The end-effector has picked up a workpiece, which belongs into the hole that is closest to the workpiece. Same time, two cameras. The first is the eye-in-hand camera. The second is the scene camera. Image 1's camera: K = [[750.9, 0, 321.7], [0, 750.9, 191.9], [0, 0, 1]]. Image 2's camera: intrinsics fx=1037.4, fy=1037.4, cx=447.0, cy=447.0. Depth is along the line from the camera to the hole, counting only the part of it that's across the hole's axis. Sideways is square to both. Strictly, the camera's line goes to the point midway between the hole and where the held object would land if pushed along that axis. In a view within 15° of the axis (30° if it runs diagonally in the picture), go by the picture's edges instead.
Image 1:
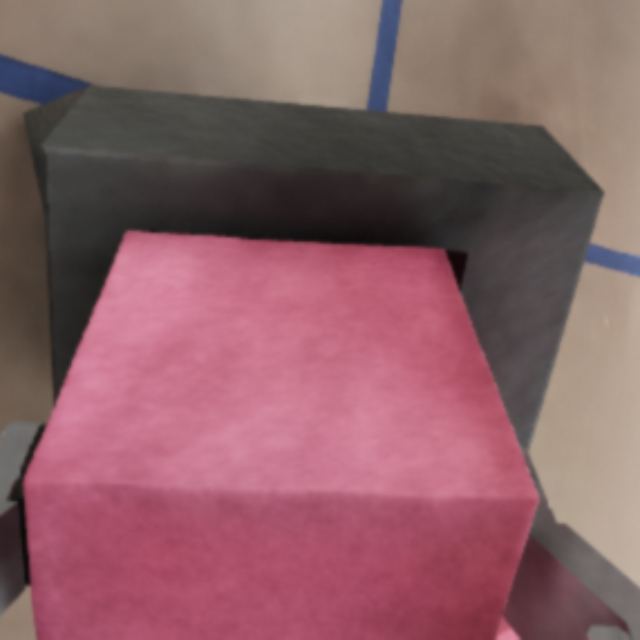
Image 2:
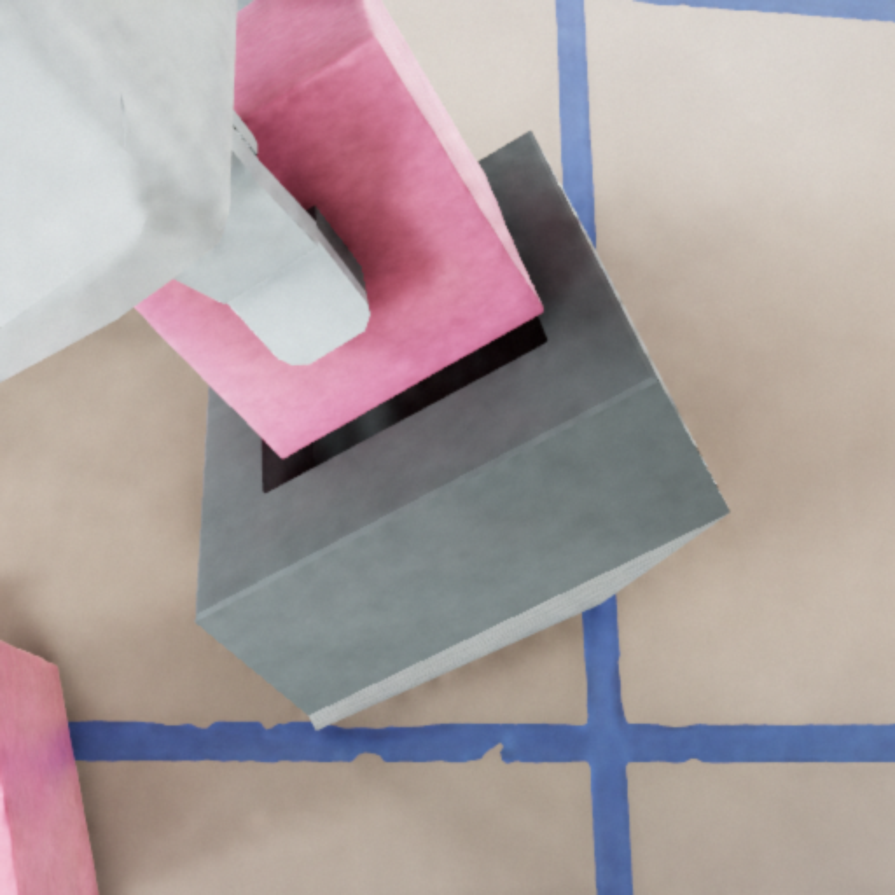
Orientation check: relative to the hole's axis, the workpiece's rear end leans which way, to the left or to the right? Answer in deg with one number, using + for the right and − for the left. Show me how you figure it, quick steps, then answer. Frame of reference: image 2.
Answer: Leading end at [392, 308]
50 mm back along its center line: [245, 116]
If it were straight, that would be at [249, 112]
The difference has a component of 5.2 px to the left
At about 5.53 px/mm, that's 5.2 / 5.53 = 0.9 mm
Its rear end leans asin(0.9 / 50) = 1° that way, so its leading end points to the right
Answer: -1
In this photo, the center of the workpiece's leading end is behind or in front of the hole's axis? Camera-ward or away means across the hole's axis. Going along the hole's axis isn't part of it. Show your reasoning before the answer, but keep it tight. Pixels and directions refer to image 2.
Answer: Image 2: leading end at [392, 308], hole at [384, 330]
Image 1: leading end at [273, 366], hole at [287, 376]
Let g be the gap along the axis, d the offset away from image 2's camera, and s the offset to the right in image 2
s ≈ 4.2 mm
In image 2 it looks 2.6 mm out along the axis: 0.86 g + 0.51 d - 0.01 s = 2.6
In image 1 it looks -2.8 mm across the axis (right is positive): -0.99 d - 0.15 s = -2.8
Solving: g = 1.8 mm, d = 2.2 mm
Answer: Behind
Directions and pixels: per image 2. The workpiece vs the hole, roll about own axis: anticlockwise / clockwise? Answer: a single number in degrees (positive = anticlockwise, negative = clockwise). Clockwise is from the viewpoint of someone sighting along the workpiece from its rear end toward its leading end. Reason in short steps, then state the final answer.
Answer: Across its leading end, its midline runs from [278, 376] to [514, 235]
Matched to the hole, that would run from [278, 376] to [514, 236]
So it's rolled about 0°
Answer: 0
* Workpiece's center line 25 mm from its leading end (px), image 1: [272, 462]
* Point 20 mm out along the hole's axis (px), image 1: [288, 449]
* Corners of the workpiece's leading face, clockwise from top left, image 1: [119, 226], [444, 246], [397, 481], [123, 472]
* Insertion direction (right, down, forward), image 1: [-0.05, -0.42, 0.91]
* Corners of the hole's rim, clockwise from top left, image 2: [260, 322], [488, 188], [548, 341], [261, 497]
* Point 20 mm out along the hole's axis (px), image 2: [331, 260]
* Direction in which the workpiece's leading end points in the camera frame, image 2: [0.50, 0.61, 0.61]
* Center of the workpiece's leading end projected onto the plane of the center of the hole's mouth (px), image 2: [397, 314]
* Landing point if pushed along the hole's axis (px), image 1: [273, 361]
